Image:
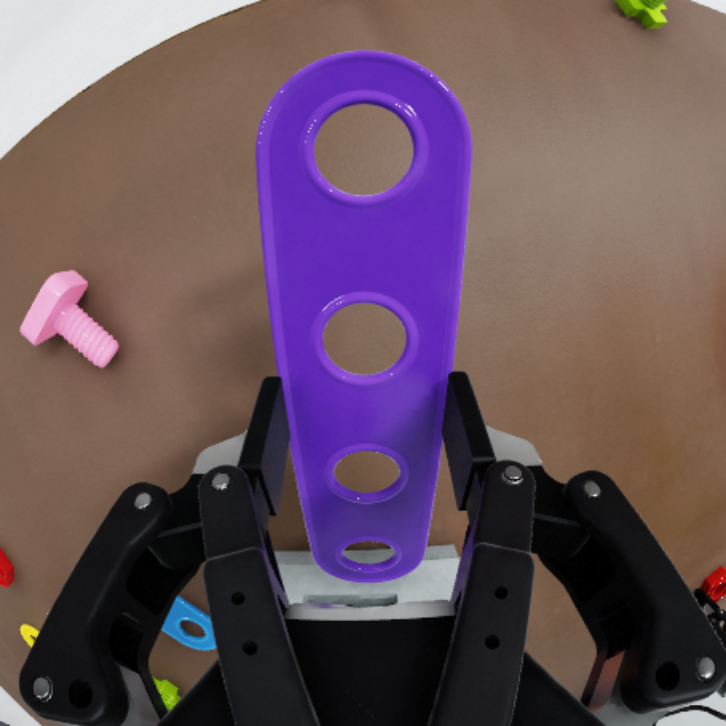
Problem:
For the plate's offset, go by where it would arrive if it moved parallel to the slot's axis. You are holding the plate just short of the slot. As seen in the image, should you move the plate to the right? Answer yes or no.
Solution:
No
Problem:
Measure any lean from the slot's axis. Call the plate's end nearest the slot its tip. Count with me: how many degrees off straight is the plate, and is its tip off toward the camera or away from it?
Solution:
4 degrees, toward the camera.
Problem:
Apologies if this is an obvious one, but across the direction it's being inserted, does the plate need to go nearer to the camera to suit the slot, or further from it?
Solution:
nearer
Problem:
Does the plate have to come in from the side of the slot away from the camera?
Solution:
Yes
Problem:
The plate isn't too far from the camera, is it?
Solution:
Yes, it is.
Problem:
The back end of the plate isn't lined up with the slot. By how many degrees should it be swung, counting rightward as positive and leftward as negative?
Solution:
-2°
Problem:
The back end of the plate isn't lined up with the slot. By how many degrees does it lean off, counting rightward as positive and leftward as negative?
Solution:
+2°
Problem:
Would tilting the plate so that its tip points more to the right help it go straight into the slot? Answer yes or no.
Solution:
yes
